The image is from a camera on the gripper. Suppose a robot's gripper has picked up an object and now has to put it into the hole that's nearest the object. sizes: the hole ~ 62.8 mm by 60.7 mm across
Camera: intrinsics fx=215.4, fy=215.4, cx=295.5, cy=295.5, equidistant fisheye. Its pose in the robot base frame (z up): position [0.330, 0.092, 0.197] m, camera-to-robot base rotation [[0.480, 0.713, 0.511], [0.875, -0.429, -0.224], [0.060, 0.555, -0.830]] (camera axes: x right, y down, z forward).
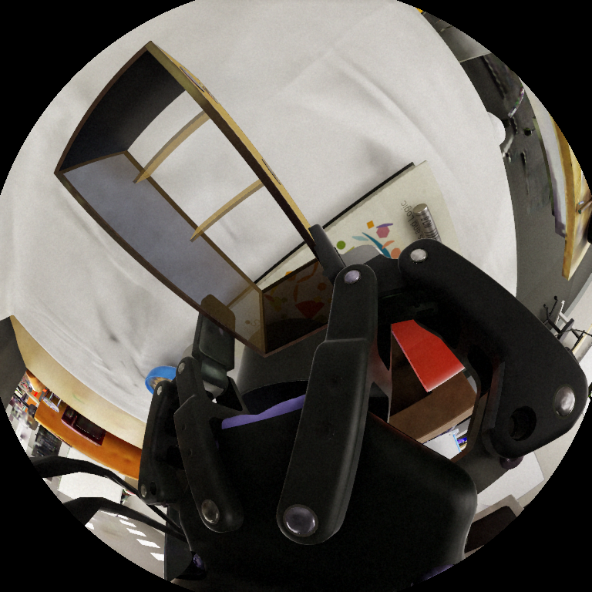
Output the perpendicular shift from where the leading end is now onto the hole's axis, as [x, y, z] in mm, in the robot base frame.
[-1.7, 9.0, 7.8]

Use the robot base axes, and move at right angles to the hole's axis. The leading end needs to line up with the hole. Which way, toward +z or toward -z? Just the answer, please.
+z

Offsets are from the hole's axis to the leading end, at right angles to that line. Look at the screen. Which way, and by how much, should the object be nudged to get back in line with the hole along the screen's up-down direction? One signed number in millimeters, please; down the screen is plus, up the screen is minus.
+7 mm

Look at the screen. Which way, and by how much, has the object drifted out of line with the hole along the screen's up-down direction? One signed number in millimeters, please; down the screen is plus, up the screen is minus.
-7 mm

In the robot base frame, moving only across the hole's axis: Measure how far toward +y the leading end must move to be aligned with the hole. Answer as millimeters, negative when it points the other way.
9

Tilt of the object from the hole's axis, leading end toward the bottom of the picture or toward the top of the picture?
up

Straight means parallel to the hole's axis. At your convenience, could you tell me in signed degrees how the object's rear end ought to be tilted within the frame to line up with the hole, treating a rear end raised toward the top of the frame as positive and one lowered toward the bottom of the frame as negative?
+9°

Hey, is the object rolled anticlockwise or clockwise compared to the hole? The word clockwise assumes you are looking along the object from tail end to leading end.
clockwise

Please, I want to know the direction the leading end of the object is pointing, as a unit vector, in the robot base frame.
[0.98, 0.07, -0.16]

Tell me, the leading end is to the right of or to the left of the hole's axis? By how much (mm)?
left, 10 mm

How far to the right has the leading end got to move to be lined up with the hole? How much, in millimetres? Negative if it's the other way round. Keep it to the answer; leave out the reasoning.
10

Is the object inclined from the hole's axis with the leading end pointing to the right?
no

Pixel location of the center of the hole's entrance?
(394,385)

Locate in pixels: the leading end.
(299,301)

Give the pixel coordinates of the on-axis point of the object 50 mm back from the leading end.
(249,245)

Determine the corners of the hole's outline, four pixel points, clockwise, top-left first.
(362,377), (408,349), (432,392), (377,422)

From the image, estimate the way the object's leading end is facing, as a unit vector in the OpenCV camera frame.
[0.52, 0.58, 0.62]

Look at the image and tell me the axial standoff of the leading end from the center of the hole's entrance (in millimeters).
147 mm

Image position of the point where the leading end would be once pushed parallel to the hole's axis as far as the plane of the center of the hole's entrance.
(384,383)
